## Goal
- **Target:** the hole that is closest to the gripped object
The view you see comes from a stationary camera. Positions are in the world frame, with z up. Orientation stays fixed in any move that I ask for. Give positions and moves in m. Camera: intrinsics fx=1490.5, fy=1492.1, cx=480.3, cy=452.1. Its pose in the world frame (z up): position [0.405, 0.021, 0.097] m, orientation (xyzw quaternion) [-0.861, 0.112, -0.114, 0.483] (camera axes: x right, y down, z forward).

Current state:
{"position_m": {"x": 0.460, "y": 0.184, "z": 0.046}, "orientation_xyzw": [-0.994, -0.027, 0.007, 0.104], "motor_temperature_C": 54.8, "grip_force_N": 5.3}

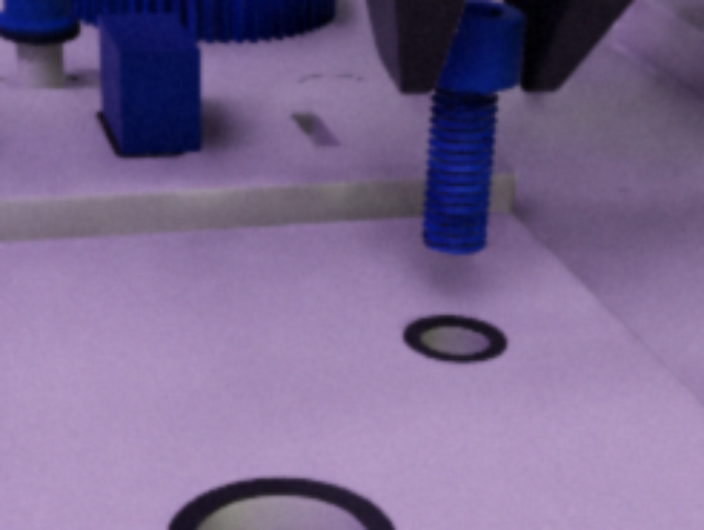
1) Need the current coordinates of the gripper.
{"x": 0.460, "y": 0.184, "z": 0.046}
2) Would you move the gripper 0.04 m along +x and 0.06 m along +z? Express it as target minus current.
{"x": 0.040, "y": 0.000, "z": 0.060}
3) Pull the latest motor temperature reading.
54.8 C
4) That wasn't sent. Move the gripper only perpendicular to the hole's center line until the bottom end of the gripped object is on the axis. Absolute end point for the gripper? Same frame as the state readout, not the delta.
{"x": 0.459, "y": 0.178, "z": 0.046}
